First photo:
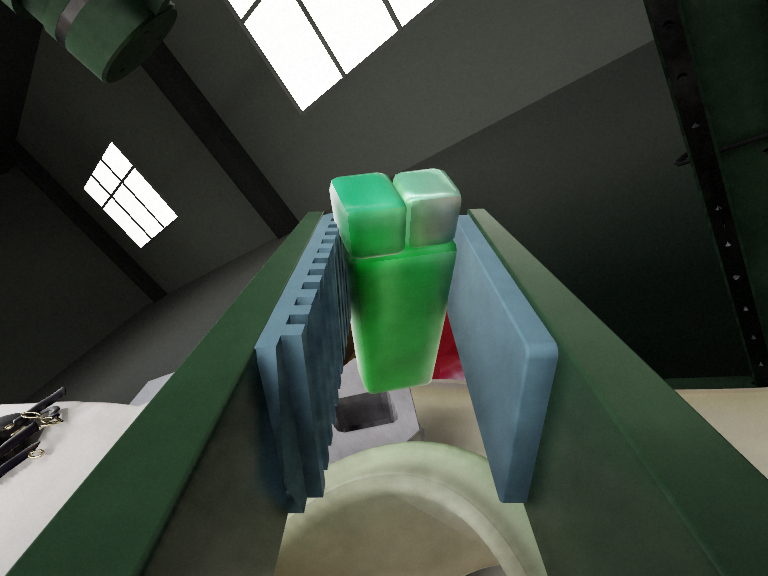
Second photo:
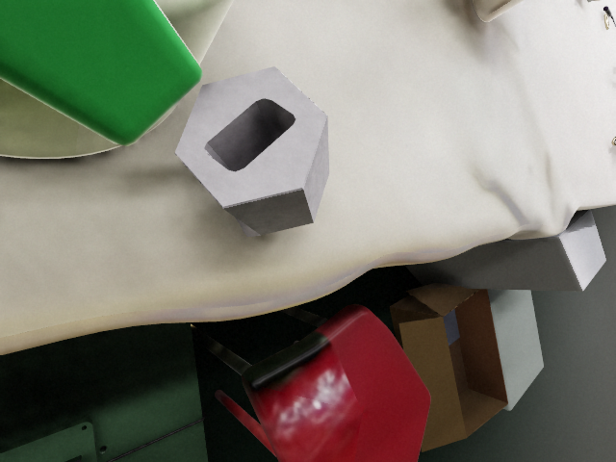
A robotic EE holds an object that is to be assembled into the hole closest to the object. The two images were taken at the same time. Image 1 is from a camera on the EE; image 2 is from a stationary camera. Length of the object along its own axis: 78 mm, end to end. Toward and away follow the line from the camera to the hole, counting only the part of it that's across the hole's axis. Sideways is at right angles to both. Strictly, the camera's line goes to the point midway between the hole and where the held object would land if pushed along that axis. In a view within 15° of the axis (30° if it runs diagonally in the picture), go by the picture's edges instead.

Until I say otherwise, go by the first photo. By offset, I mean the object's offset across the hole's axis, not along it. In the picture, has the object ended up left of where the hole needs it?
No
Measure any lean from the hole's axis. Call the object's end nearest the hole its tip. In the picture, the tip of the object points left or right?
left
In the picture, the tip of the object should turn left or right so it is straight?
right
